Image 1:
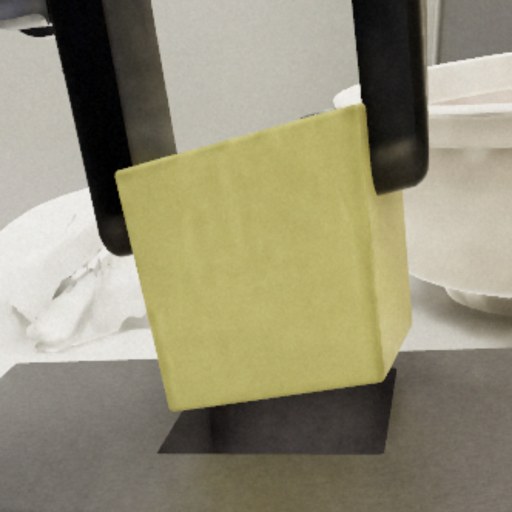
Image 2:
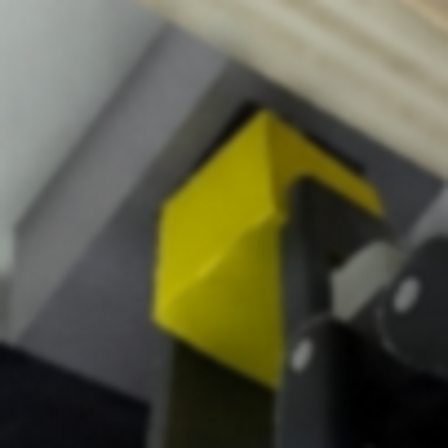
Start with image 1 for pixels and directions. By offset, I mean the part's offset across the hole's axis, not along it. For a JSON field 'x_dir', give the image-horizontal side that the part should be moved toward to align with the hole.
left

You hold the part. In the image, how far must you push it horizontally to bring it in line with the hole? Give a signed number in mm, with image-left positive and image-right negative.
+2 mm

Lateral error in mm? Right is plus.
2 mm

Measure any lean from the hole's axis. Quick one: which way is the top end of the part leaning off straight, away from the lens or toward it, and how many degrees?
Away from the lens, 7°

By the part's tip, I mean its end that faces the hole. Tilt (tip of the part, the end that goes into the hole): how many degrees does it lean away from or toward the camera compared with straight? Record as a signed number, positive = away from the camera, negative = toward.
-7°

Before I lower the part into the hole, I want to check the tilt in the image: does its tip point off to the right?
Yes
